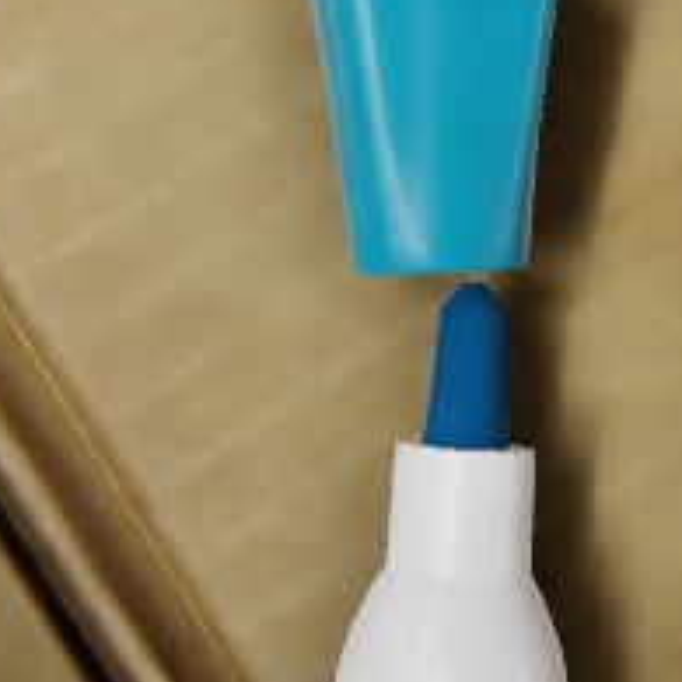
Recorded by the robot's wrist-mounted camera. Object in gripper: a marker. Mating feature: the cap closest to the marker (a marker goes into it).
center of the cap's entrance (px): (440, 271)
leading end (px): (474, 282)
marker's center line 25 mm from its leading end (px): (455, 621)
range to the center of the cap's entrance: 16.3 cm
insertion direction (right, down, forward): [-0.04, -1.00, -0.04]
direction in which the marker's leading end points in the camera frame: [0.05, -1.00, -0.05]
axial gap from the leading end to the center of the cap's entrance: 0.9 mm
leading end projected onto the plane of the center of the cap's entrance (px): (473, 270)
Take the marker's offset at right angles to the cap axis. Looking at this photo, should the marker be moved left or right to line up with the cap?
It should be moved left.
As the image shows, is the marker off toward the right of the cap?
Yes
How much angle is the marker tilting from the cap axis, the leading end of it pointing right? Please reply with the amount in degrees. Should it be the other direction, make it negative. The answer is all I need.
5
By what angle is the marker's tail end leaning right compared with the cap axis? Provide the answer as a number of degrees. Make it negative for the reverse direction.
-5
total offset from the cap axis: 2.8 mm
